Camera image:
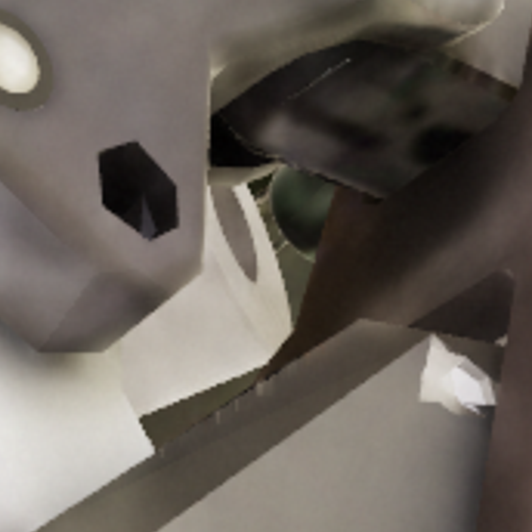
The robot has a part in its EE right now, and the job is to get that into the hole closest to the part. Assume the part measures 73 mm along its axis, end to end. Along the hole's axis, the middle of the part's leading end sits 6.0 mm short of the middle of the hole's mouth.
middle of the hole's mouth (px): (233, 221)
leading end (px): (296, 227)
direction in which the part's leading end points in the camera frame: [-0.67, 0.69, 0.27]
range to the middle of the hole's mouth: 22.8 cm
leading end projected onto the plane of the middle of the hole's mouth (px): (241, 250)
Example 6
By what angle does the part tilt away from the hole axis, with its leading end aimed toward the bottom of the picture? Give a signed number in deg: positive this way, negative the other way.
20.2
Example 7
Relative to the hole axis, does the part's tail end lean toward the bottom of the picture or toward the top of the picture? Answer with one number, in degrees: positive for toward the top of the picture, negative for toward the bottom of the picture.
20.2
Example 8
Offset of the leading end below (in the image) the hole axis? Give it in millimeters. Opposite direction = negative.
3.0
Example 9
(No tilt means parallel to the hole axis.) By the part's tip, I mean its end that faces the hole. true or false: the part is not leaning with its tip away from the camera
false
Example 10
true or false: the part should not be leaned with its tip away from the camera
true
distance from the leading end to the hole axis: 3.5 mm
